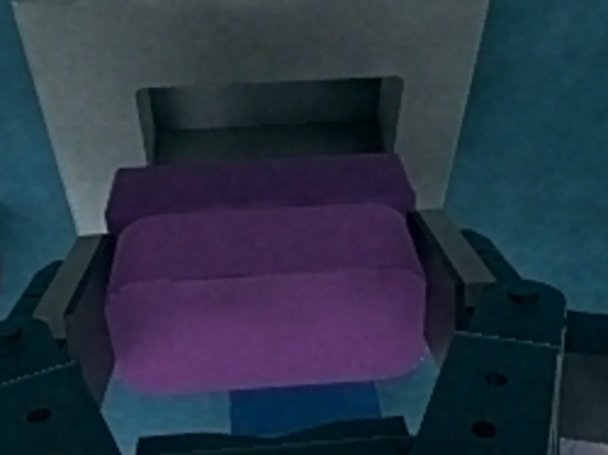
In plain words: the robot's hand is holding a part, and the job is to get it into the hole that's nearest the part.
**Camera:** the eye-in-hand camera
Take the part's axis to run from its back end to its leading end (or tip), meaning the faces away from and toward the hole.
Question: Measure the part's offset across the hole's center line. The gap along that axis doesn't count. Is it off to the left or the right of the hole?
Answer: left
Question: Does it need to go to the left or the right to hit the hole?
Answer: right
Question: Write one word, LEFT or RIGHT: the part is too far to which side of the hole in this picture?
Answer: LEFT
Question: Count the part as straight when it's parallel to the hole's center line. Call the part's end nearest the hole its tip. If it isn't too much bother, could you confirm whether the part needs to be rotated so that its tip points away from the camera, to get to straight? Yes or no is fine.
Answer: No
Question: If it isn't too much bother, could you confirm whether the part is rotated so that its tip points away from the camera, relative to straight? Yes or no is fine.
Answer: Yes
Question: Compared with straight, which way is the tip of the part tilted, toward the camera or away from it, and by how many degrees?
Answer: Away from the camera, 14°
